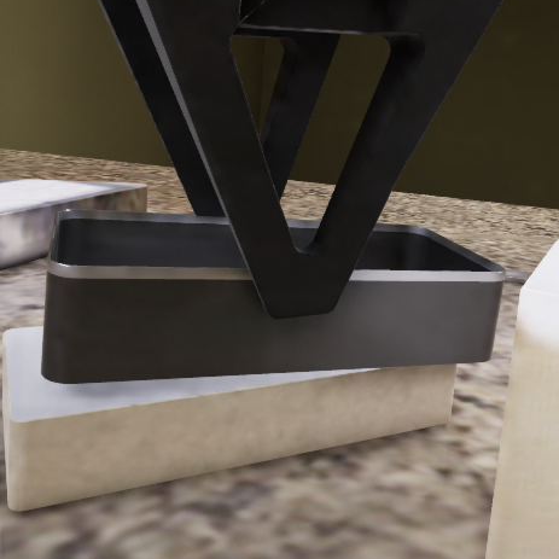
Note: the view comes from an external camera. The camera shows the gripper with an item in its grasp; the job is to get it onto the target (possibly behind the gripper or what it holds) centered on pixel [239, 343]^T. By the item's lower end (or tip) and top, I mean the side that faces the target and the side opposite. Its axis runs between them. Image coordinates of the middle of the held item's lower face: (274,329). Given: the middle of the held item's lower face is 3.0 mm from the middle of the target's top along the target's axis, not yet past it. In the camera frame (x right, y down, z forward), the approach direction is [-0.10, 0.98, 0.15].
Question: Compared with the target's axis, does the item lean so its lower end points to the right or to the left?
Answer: Left

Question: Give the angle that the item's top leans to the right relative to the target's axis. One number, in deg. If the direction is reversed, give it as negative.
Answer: +2

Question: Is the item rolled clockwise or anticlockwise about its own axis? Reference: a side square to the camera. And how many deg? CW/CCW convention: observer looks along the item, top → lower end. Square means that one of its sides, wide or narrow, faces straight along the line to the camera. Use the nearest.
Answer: 17° anticlockwise

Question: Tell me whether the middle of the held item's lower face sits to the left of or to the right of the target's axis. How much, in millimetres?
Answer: 8 mm right

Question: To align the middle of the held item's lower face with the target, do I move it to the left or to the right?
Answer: Left

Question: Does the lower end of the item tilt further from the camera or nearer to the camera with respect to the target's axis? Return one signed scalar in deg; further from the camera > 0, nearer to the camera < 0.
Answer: 0

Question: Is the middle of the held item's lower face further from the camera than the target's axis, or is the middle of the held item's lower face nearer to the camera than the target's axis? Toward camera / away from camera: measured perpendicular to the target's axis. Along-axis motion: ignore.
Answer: Further

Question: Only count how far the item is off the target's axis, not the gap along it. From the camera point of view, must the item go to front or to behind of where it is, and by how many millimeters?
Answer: To front, 3 mm

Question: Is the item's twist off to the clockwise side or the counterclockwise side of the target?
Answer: clockwise

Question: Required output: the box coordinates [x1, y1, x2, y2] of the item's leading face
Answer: [38, 295, 500, 386]

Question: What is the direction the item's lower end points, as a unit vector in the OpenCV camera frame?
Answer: [-0.13, 0.98, 0.15]

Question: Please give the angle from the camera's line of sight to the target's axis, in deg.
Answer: 68

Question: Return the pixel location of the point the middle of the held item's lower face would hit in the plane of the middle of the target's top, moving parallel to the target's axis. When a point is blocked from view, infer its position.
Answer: (273,340)

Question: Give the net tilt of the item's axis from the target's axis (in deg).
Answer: 2

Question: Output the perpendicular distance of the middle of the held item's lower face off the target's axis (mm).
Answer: 9
